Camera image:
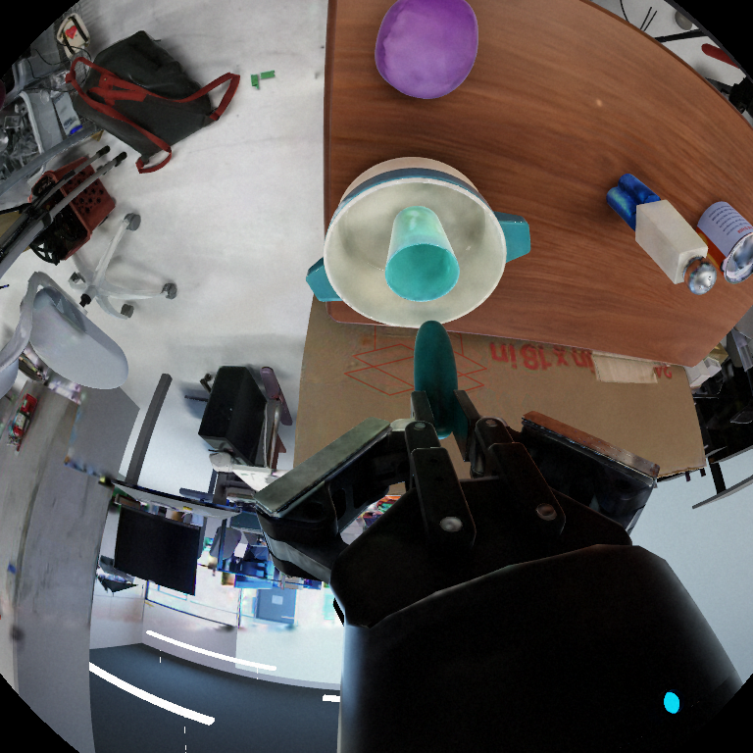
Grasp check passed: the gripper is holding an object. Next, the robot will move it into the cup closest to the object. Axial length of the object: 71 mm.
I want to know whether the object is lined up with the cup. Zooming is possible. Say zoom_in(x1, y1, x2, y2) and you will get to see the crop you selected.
zoom_in(260, 200, 550, 490)
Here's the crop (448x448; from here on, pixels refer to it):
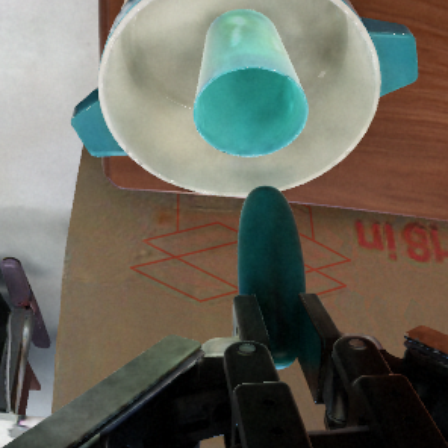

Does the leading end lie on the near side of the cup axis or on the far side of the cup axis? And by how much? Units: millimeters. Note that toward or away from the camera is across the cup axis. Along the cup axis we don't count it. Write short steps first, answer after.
Leading end at [264, 190], cup at [251, 114]
Gap along the axis ≈ 33.5 mm
Pushed straight in, it lands at [258, 135]
Its miss has a component of 21.6 px to the far side
Scale that way ≈ 1.8 px/mm
Offset = 21.6 / 1.8 = 12.0 mm
Final answer: 12.0 mm to the far side

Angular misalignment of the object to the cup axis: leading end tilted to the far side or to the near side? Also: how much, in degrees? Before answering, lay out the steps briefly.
If it were straight, the object would be seen about 46° from end-on
It's seen about 56° from end-on
Its rear end leans 56 - 46 = 10° to the far side, so its leading end points to the near side
Final answer: 10 degrees to the near side

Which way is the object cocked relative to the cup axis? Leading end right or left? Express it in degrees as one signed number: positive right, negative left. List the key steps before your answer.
Leading end at [264, 190]
50 mm back along its center line: [272, 310]
If it were straight, that would be at [274, 299]
The difference has a component of 3.0 px left
At about 2.93 px/mm, that's 3.0 / 2.93 = 1.0 mm
Its rear end leans asin(1.0 / 50) = 1° that way, so its leading end points right
Final answer: 1

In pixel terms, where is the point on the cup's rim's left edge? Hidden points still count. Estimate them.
[196, 121]

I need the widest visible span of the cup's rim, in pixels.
110

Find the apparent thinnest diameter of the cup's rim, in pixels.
86

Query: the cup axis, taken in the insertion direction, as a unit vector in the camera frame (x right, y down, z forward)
[0.03, -0.82, 0.57]

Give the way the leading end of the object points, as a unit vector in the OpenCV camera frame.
[0.02, -0.91, 0.42]
